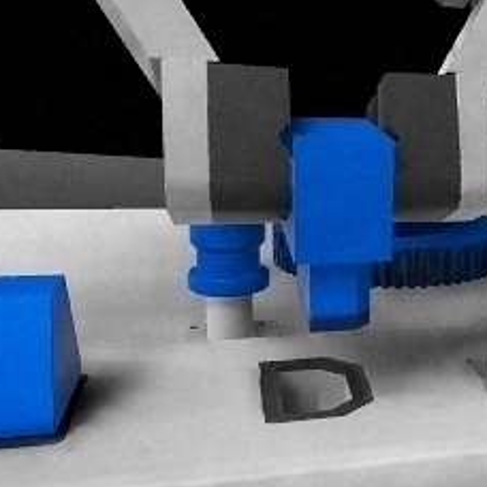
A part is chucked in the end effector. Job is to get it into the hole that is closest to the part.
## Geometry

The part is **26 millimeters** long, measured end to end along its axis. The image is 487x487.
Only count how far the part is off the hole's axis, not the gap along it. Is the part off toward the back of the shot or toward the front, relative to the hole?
Toward the front
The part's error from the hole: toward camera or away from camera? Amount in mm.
Toward camera, 3.7 mm.
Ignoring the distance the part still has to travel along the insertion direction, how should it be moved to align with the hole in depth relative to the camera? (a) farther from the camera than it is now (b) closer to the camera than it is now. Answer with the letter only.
a
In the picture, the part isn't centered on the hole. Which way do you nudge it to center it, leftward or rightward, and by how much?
Leftward, 2.6 mm
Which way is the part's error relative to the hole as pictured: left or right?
Right
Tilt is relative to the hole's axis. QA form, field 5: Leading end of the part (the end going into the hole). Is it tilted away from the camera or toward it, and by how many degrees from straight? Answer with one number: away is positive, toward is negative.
2°
